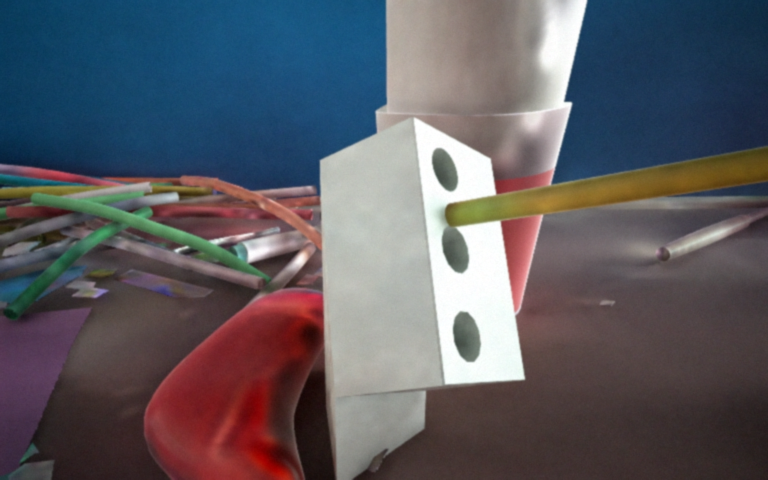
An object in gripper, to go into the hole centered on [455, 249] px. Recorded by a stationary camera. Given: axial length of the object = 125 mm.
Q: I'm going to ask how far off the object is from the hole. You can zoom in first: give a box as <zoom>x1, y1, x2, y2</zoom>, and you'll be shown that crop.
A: <zoom>390, 130, 580, 320</zoom>
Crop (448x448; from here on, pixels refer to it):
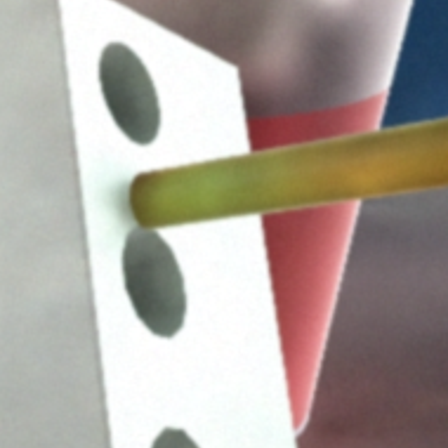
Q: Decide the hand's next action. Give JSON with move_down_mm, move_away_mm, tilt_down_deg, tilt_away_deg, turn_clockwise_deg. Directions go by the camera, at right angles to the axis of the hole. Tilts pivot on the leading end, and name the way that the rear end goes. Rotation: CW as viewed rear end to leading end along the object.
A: {"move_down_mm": 8.1, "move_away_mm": -1.6, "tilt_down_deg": -7, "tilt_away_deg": 1, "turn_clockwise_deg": 0}
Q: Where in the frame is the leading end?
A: (144, 201)
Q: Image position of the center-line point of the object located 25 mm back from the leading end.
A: (384, 161)
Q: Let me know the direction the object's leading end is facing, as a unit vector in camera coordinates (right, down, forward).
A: [-0.79, 0.12, 0.60]
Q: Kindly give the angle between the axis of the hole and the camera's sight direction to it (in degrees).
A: 60°
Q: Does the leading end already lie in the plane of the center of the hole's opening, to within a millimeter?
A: yes
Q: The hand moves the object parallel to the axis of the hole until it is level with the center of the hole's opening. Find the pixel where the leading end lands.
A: (139, 203)
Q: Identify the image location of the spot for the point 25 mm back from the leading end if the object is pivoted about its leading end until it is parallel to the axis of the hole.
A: (377, 126)
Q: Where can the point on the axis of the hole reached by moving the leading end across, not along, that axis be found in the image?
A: (160, 280)
